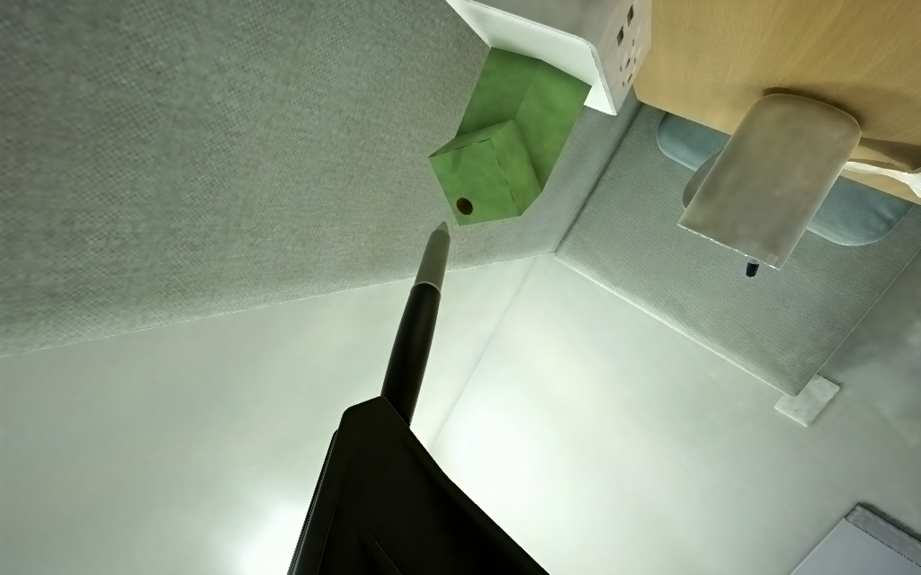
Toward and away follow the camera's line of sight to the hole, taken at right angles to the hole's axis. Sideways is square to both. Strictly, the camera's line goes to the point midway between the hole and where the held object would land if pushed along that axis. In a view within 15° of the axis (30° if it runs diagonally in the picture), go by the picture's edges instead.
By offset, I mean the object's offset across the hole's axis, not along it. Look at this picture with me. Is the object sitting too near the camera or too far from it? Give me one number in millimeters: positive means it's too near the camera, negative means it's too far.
-3 mm
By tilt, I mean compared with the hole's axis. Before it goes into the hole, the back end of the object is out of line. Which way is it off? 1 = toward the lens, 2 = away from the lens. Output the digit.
1
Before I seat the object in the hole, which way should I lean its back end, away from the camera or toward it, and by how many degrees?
Away from the camera, by 24 degrees.
